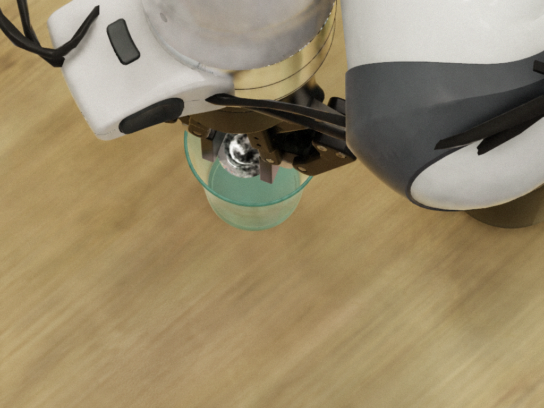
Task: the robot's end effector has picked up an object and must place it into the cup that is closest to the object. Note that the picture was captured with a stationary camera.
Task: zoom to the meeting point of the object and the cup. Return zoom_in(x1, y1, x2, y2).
zoom_in(110, 30, 430, 350)
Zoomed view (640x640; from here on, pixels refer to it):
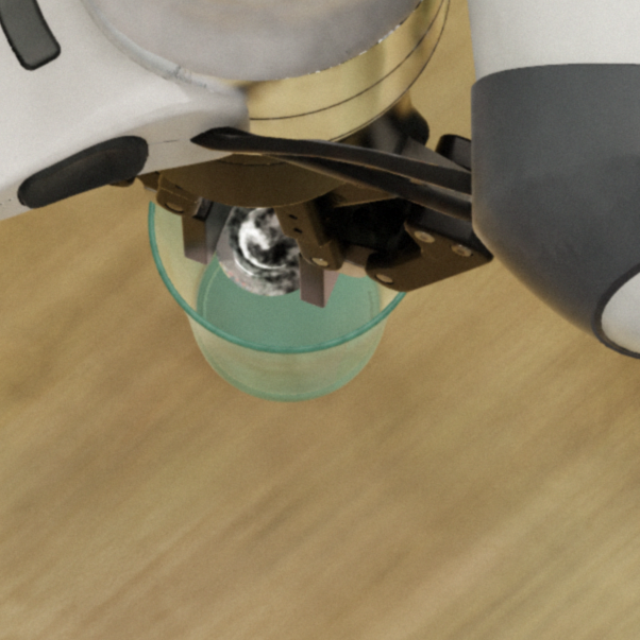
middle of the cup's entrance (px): [288, 219]
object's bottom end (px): [271, 242]
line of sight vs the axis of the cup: 19.9°
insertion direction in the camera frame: [-0.01, 0.31, 0.95]
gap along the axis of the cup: 8.3 mm
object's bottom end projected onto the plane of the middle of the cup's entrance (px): [271, 252]
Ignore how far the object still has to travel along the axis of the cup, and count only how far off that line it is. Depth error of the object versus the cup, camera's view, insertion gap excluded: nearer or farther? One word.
nearer
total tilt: 1.0°
